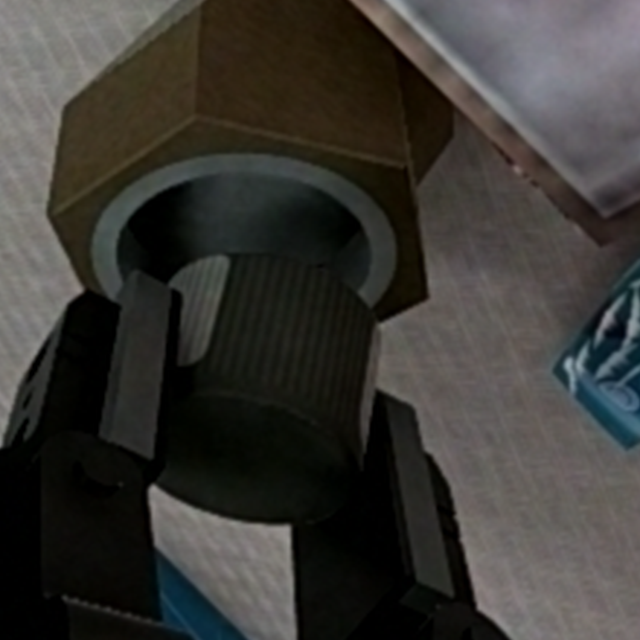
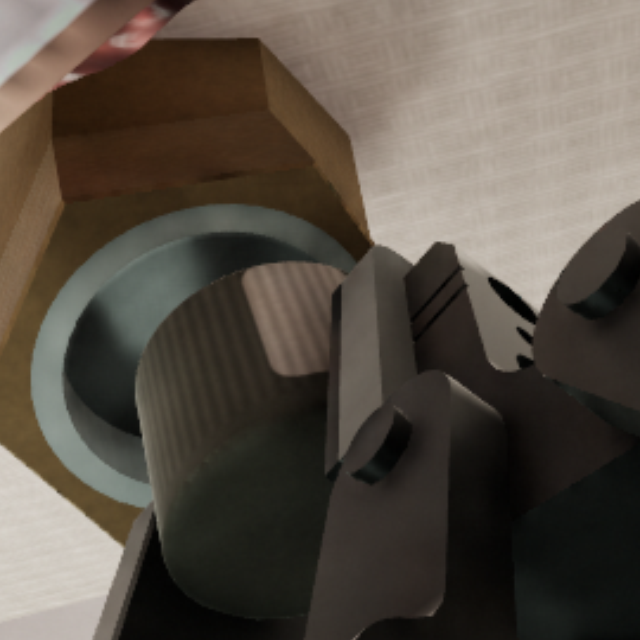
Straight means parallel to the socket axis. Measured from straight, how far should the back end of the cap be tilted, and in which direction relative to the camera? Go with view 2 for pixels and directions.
10°, toward the camera
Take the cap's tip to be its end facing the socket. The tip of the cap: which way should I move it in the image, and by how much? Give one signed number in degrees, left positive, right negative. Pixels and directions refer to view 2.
4°
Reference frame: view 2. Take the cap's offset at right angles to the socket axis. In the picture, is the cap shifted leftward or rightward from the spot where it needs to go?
It's shifted rightward.
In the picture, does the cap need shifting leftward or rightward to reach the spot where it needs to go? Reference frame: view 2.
It needs shifting leftward.
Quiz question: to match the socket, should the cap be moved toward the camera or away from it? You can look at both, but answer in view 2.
Away from it
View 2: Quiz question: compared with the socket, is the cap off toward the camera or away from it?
Toward it
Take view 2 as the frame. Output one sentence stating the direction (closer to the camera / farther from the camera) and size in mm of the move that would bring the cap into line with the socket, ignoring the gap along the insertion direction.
Move it 1.5 mm farther from the camera.
